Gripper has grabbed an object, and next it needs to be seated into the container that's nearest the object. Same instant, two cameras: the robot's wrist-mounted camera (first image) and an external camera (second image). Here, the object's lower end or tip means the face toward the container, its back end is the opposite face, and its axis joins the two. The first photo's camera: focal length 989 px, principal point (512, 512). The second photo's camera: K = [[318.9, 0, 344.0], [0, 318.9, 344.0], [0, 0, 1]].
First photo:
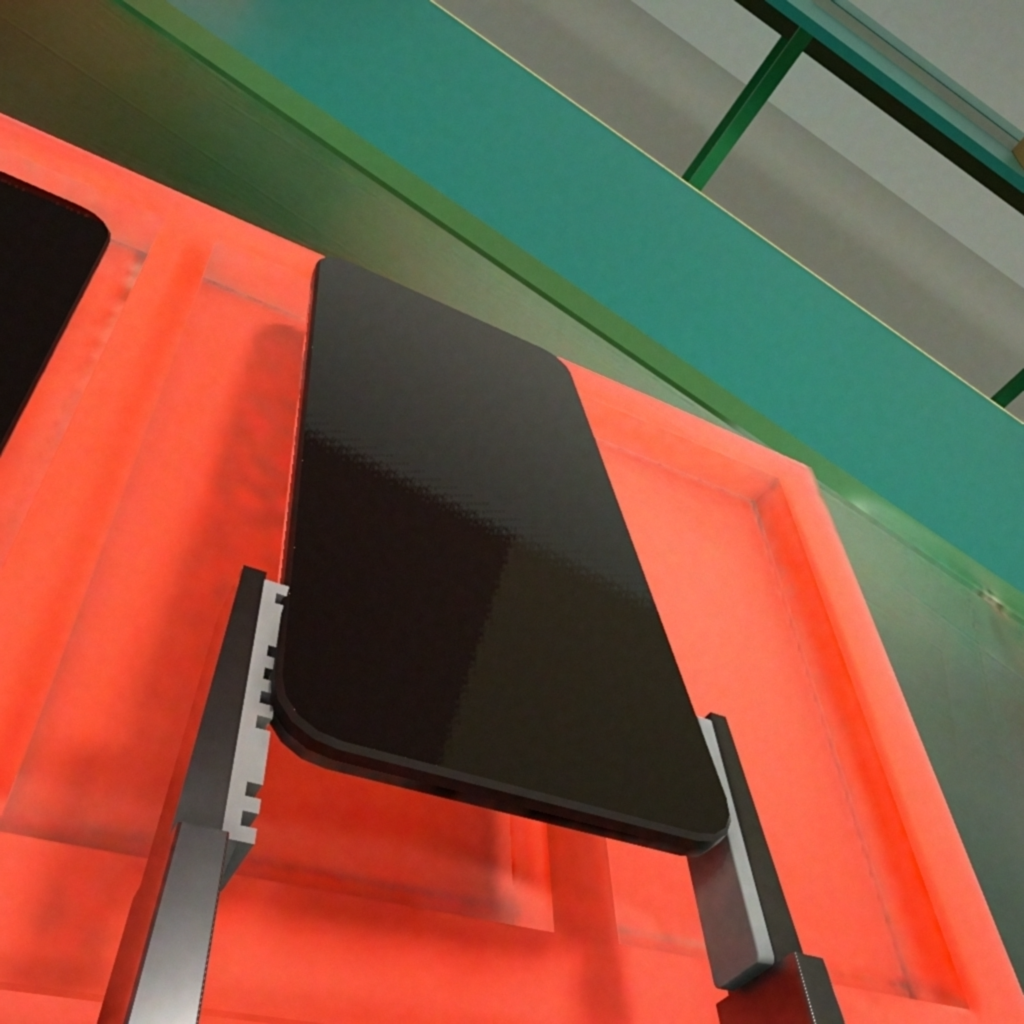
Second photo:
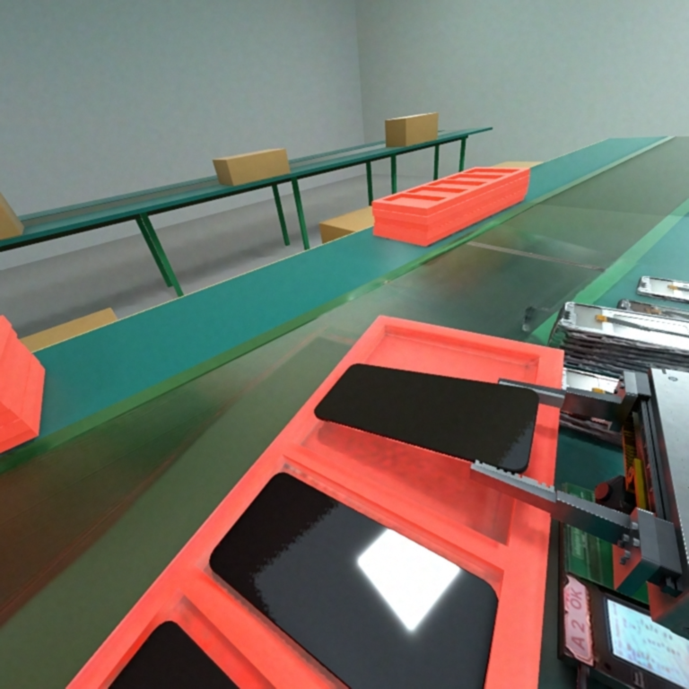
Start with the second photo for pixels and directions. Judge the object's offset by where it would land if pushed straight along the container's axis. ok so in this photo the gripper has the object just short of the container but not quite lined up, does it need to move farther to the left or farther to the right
farther to the left

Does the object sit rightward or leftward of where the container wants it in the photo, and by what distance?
Rightward, 9.8 mm

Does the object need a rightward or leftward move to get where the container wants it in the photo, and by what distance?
Leftward, 9.8 mm

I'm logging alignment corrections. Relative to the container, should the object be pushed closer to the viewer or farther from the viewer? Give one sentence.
It should be pushed closer to the viewer.

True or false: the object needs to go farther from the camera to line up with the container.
False

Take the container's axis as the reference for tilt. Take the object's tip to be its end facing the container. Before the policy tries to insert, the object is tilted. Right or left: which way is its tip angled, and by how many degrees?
Right, 9 degrees

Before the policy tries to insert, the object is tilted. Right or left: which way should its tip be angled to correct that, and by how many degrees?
Left, 9 degrees

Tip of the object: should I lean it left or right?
Left.

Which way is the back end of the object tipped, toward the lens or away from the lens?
Away from the lens

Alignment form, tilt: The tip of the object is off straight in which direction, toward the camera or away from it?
The tip is off straight by 3° toward the camera.
